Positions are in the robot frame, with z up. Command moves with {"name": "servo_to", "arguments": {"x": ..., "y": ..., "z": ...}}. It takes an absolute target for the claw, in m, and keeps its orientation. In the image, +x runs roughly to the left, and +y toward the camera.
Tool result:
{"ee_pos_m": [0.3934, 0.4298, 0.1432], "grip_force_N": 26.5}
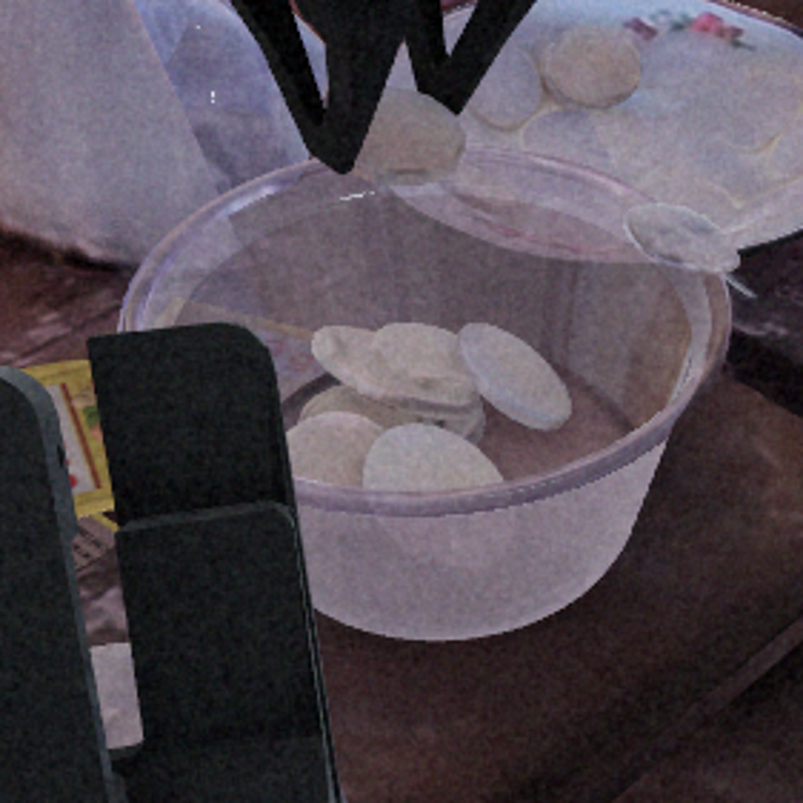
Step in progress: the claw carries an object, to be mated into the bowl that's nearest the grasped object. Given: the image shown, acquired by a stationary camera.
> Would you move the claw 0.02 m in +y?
{"name": "servo_to", "arguments": {"x": 0.3934, "y": 0.4498, "z": 0.1432}}
